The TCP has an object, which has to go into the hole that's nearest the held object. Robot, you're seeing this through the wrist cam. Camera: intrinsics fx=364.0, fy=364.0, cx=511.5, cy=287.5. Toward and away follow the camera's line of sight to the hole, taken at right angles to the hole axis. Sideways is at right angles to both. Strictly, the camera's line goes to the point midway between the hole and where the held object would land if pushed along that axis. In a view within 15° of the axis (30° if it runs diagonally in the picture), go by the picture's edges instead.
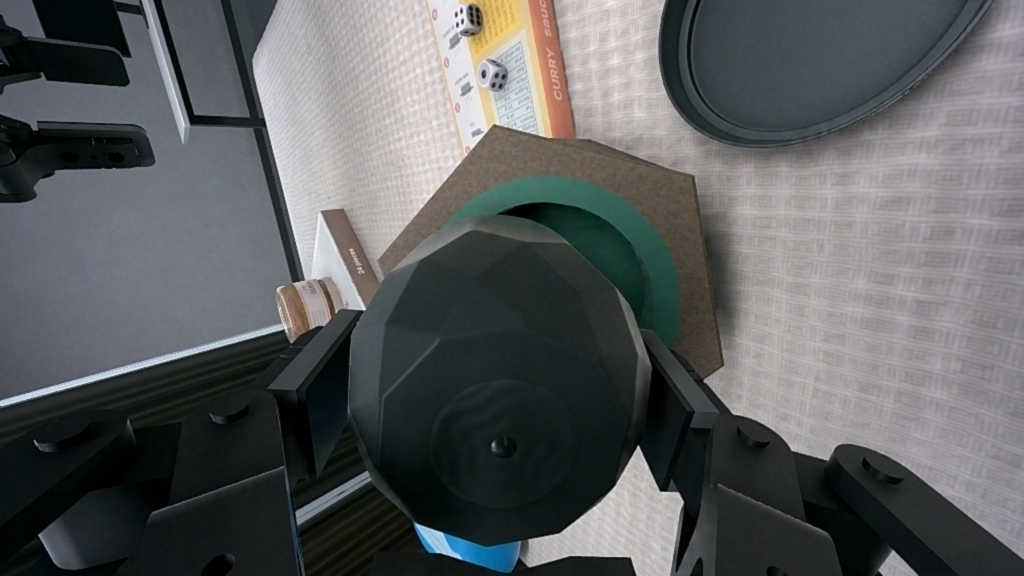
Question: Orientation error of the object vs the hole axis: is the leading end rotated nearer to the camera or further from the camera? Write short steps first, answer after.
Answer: Leading end at (496, 321)
50 mm back along its center line: (501, 399)
If it were straight, that would be at (448, 399)
The difference has a component of 19.5 px nearer to the camera
At about 3.89 px/mm, that's 19.5 / 3.89 = 5.0 mm
Its rear end leans asin(5.0 / 50) = 6° that way, so its leading end points further from the camera
Answer: further
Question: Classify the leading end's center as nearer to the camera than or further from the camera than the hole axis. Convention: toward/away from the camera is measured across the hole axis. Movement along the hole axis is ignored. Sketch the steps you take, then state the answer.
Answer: Leading end at (496, 321), hole at (542, 310)
Gap along the axis ≈ 11.0 mm
Pushed straight in, it lands at (502, 312)
Its miss has a component of 17.7 px further from the camera
Scale that way ≈ 2.49 px/mm
Offset = 17.7 / 2.49 = 7.1 mm
Answer: further
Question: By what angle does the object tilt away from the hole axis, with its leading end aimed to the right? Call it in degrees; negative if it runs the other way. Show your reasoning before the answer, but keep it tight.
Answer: Leading end at (496, 321)
50 mm back along its center line: (501, 399)
If it were straight, that would be at (448, 399)
The difference has a component of 48.0 px to the right
At about 4.55 px/mm, that's 48.0 / 4.55 = 10.5 mm
Its rear end leans asin(10.5 / 50) = 12° that way, so its leading end points to the left
Answer: -12
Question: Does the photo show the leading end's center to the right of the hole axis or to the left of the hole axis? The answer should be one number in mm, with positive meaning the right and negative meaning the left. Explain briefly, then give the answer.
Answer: Leading end at (496, 321), hole at (542, 310)
Gap along the axis ≈ 11.0 mm
Pushed straight in, it lands at (502, 312)
Its miss has a component of 36.1 px to the left
Scale that way ≈ 2.66 px/mm
Offset = 36.1 / 2.66 = 13.6 mm
Answer: -13.6
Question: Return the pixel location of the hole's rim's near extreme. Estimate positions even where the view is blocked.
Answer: (589, 211)
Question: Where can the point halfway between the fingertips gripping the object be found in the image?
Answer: (498, 345)
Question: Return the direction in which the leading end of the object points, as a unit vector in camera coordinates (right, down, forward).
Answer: [-0.06, -0.25, 0.97]
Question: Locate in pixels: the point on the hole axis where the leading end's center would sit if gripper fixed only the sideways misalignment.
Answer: (539, 321)
